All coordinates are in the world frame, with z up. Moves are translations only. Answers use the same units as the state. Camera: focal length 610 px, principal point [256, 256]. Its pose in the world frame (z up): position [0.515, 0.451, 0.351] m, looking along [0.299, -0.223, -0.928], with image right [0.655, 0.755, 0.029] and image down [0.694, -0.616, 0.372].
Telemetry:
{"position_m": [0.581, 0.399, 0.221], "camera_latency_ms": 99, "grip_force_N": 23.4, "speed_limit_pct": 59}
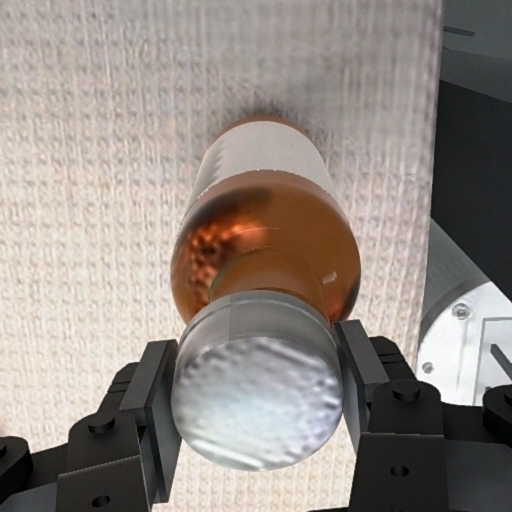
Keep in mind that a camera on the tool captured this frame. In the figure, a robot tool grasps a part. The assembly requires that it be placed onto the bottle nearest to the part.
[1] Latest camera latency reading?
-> 99 ms
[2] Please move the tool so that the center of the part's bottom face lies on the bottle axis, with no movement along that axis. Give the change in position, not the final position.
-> [0.002, 0.003, 0.000]
